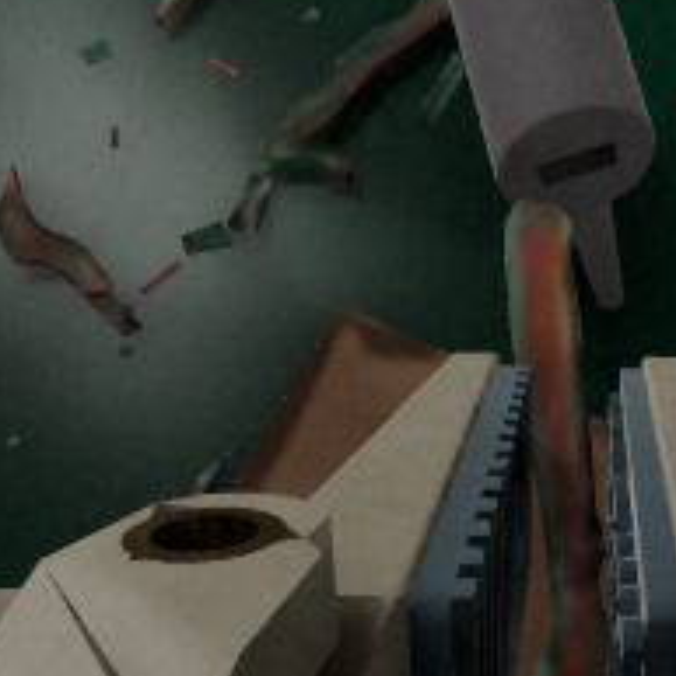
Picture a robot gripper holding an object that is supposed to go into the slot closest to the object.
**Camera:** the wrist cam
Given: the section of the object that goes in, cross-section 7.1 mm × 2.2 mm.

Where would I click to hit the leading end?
(532, 201)
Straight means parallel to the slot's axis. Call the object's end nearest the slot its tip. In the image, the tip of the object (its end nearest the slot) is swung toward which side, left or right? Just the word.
right
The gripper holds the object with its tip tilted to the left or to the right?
The tip is tilted to the right.
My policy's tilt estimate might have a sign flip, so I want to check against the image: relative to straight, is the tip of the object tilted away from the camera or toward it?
The tip is tilted toward the camera.
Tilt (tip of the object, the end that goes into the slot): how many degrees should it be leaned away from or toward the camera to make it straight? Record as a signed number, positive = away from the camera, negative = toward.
10°
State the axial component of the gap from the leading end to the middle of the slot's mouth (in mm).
8
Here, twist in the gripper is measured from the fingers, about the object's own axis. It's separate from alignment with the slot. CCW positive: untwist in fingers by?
-8°
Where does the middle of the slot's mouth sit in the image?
(576, 165)
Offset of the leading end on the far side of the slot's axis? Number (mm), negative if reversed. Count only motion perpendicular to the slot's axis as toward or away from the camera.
-8
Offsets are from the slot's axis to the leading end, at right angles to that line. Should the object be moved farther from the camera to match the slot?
Yes
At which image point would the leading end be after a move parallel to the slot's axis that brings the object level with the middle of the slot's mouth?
(513, 131)
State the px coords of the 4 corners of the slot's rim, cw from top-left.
(534, 166), (613, 141), (618, 163), (541, 188)
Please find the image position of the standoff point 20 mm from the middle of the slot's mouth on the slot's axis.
(623, 326)
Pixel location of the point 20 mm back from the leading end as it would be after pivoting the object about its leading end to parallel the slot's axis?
(581, 379)
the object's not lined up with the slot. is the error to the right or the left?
to the left
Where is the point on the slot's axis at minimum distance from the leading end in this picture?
(595, 230)
